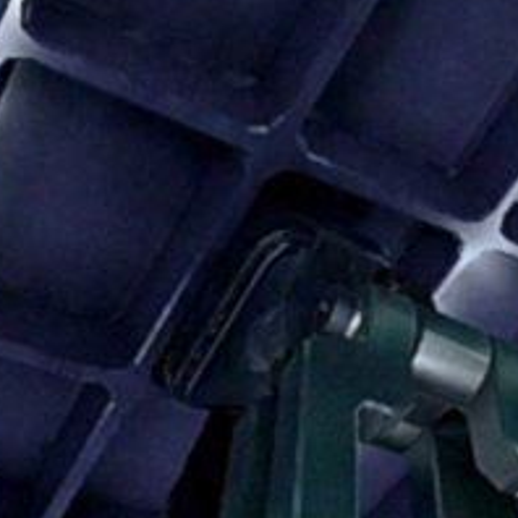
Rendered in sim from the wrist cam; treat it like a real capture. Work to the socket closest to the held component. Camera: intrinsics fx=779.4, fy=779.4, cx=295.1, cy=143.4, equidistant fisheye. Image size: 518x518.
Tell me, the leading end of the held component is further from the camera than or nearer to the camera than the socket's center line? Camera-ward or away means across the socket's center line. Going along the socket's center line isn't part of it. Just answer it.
Nearer

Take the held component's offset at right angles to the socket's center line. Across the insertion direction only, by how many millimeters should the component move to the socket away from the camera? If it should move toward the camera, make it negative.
+10 mm

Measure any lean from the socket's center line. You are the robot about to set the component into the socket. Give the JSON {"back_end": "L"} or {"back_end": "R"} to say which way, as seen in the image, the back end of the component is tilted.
{"back_end": "R"}

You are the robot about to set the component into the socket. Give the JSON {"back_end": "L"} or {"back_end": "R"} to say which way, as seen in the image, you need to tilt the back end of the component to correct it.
{"back_end": "L"}

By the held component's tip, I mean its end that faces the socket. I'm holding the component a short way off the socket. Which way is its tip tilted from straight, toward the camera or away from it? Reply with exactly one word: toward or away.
toward

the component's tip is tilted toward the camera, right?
yes

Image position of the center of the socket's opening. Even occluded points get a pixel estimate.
(306,315)

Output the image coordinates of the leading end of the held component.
(274,313)

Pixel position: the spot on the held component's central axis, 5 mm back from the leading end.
(281,327)

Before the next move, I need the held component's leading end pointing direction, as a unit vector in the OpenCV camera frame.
[-0.36, -0.47, 0.81]

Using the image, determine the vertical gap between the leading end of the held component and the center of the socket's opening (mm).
7

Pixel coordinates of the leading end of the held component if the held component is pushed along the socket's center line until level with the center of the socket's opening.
(267,294)
